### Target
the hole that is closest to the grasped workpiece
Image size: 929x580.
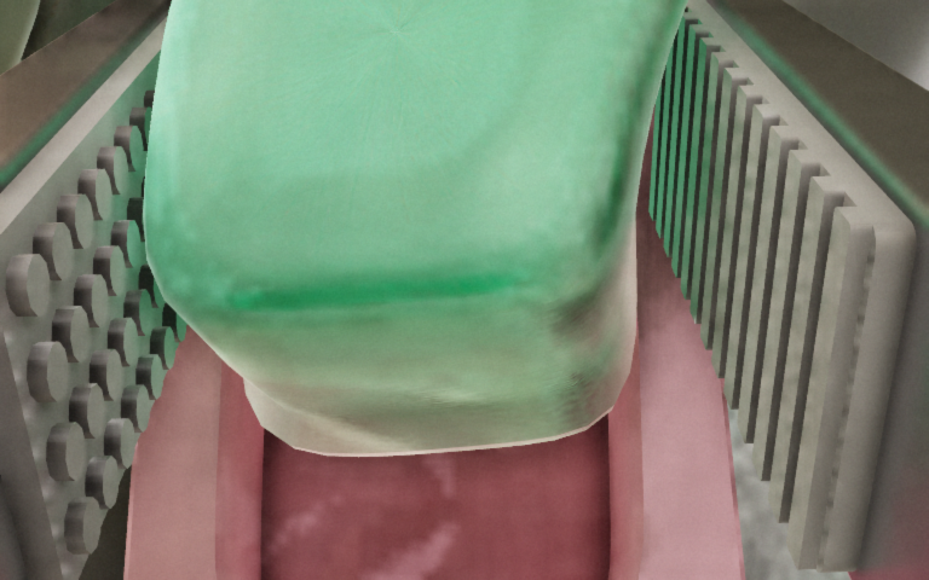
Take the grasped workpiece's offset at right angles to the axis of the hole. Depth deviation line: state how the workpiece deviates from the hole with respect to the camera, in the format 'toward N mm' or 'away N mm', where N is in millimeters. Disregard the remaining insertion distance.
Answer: away 18.0 mm

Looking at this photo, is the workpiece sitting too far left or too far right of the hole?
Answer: It's sitting too far right.

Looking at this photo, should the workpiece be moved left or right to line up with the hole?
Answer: It should be moved left.

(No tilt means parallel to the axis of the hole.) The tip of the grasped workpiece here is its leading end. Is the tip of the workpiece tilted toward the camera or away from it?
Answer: away

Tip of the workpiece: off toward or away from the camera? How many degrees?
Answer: Away, 3.0°
